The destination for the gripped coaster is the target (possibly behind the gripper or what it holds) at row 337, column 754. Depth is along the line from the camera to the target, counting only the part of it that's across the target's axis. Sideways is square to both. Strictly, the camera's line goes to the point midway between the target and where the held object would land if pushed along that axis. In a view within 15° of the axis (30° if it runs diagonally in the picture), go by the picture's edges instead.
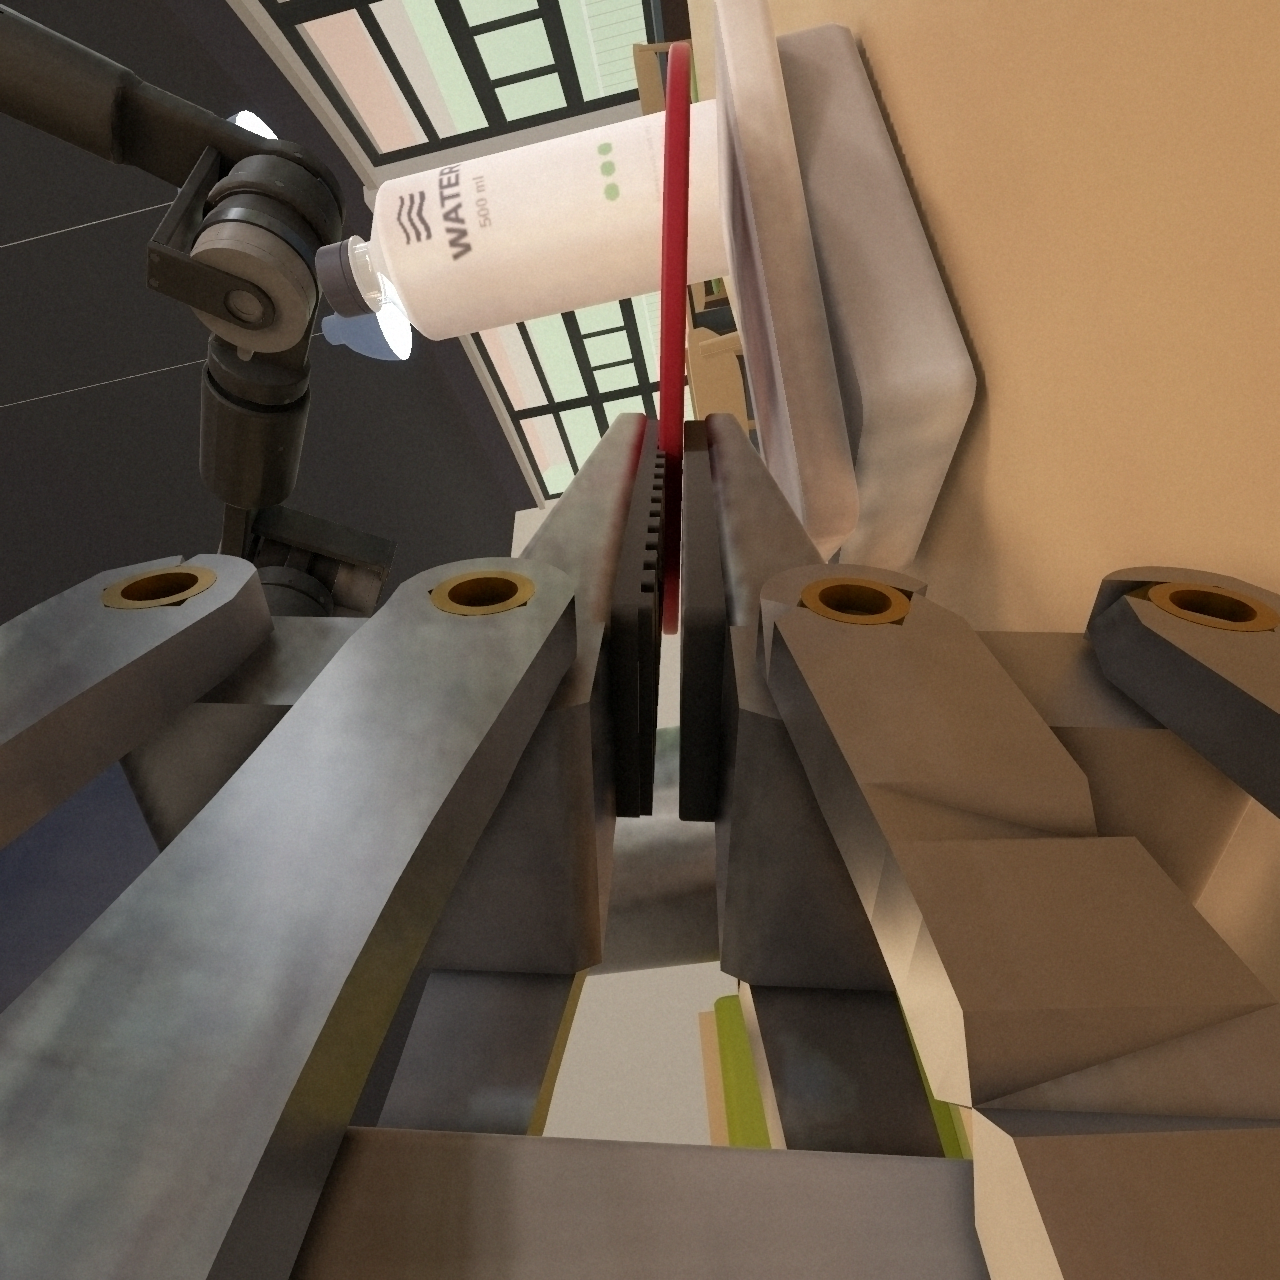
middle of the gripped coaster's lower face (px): [683, 376]
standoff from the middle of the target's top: 15 mm
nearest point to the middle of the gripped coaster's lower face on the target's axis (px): [679, 353]
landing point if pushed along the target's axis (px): [768, 358]

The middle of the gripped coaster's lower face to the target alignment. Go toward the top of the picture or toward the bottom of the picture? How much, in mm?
up, 4 mm

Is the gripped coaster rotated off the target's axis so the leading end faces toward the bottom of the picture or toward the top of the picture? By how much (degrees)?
down, 11°

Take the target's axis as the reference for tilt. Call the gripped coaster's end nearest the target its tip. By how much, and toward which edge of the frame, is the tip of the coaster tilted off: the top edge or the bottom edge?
11° toward the bottom edge

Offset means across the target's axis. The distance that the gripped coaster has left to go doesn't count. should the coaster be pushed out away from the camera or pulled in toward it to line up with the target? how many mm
pushed out away from the camera, 20 mm
